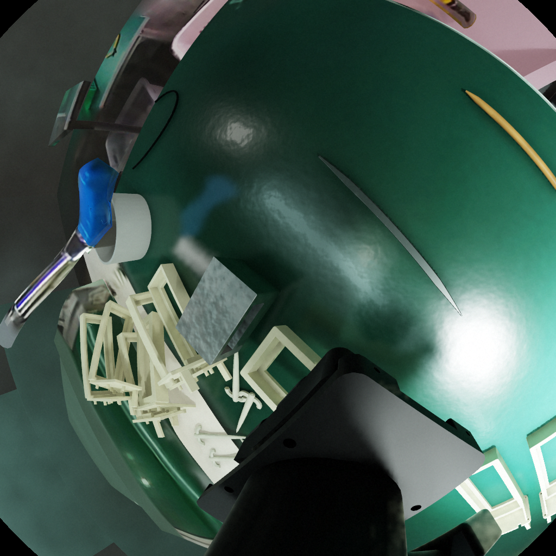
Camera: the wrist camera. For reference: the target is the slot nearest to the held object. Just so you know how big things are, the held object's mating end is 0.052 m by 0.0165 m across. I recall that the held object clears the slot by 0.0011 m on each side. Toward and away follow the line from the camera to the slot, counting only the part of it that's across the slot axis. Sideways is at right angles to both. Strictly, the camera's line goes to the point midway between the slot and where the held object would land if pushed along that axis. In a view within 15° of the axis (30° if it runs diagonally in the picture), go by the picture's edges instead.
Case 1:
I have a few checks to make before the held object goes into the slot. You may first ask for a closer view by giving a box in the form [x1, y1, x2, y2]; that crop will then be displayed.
[180, 270, 310, 400]
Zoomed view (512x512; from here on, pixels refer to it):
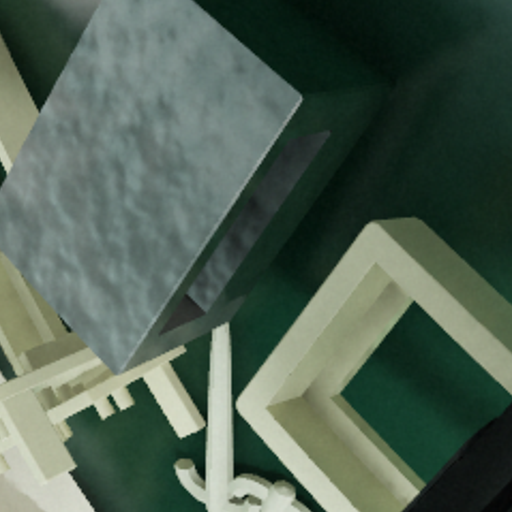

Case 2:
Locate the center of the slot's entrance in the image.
(243, 235)

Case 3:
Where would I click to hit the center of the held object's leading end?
(321, 311)

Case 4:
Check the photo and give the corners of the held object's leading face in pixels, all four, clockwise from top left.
(370, 217), (414, 213), (280, 390), (232, 404)

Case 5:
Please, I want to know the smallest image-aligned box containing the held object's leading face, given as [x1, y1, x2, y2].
[232, 213, 414, 404]

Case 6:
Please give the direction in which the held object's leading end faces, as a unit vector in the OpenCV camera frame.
[-0.67, -0.58, 0.47]

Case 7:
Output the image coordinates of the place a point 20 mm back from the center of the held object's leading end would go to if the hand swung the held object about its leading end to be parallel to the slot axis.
(396, 378)

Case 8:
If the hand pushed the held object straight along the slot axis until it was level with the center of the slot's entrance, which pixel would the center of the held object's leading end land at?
(241, 238)

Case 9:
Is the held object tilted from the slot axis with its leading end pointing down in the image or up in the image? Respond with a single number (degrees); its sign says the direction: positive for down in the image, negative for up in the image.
-5

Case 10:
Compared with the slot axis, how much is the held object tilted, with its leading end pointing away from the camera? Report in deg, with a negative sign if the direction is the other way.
10

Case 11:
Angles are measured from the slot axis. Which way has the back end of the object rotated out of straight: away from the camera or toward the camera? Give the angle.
Toward the camera, 10°

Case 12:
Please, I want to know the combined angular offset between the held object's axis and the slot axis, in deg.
11°
